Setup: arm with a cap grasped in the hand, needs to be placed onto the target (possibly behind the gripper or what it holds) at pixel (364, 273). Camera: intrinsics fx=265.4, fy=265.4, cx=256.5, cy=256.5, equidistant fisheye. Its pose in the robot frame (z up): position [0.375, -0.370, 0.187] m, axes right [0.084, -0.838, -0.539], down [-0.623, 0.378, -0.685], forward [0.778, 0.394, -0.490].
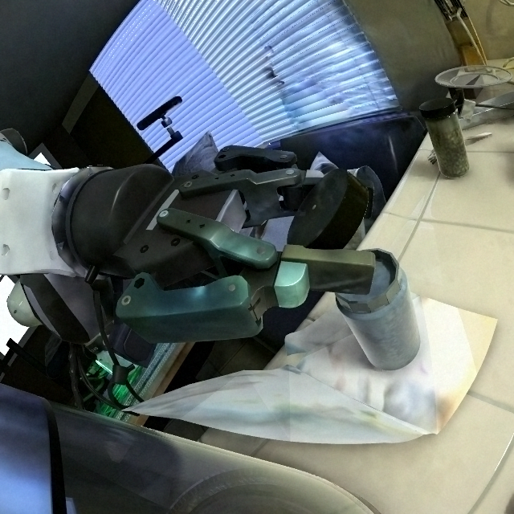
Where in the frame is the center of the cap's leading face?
[335, 222]

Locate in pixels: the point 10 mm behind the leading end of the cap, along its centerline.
[318, 210]

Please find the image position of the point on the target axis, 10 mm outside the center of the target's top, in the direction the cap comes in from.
[358, 261]

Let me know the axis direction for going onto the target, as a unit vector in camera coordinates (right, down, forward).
[0.54, 0.68, 0.49]

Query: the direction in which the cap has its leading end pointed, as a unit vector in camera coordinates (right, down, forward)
[0.85, 0.48, 0.24]

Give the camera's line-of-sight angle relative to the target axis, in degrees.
45°

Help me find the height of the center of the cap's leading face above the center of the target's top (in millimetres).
35.0 mm

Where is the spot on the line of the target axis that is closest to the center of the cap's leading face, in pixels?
[340, 223]

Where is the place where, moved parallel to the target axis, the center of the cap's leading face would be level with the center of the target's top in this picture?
[359, 272]

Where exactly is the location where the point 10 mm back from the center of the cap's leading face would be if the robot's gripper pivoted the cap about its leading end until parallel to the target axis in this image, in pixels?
[326, 204]

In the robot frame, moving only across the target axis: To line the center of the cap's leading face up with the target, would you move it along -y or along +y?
-y

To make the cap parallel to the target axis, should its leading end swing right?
no

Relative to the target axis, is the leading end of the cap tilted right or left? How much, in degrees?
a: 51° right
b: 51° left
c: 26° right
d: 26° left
c

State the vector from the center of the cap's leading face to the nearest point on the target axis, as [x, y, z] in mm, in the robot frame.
[-2.6, -2.3, 0.0]

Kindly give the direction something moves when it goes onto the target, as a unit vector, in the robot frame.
[0.00, 0.00, -1.00]

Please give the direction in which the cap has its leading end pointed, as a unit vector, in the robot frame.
[-0.04, -0.44, -0.90]

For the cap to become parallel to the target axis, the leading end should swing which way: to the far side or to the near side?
far side

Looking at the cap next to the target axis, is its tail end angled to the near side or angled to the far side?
far side

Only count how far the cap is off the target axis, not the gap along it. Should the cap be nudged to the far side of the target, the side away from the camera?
No
